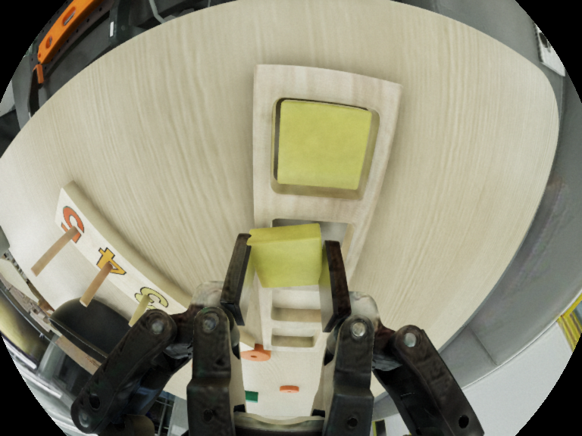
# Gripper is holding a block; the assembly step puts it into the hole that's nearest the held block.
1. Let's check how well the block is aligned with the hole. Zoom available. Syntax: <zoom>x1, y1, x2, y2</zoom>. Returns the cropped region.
<zoom>160, 140, 390, 370</zoom>
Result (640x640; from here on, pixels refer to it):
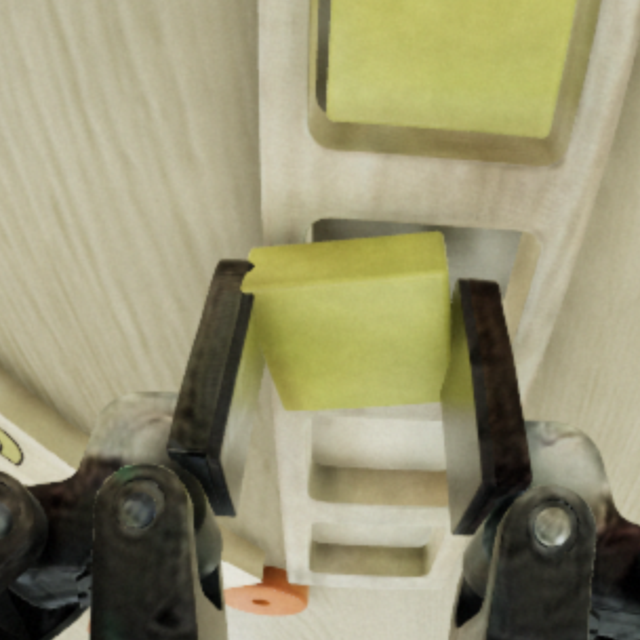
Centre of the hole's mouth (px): (415, 314)
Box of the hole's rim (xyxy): [304, 216, 547, 387]
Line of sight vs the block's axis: 45 deg

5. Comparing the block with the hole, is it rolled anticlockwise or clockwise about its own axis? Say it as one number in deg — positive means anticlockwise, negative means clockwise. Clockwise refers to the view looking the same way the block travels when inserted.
12

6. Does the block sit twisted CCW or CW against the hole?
It sits twisted 12° CCW.
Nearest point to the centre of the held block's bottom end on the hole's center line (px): (415, 318)
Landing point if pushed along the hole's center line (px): (357, 303)
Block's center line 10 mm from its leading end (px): (355, 350)

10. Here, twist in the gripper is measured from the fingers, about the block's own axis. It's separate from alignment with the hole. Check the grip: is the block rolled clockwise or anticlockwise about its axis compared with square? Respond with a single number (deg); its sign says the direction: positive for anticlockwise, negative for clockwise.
12

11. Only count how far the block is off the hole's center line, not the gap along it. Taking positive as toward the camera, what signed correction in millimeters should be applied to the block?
-2.8 mm

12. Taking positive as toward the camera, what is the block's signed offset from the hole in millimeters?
+2.8 mm

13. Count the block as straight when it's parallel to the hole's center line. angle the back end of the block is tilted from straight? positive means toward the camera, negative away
-3°

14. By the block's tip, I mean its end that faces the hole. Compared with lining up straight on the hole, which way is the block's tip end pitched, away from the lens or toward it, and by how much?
Toward the lens, 3°
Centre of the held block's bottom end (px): (357, 307)
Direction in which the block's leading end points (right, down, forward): [0.02, -0.59, 0.81]

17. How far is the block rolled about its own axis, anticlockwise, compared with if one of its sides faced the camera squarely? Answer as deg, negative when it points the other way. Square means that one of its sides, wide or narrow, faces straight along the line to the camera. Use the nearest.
10
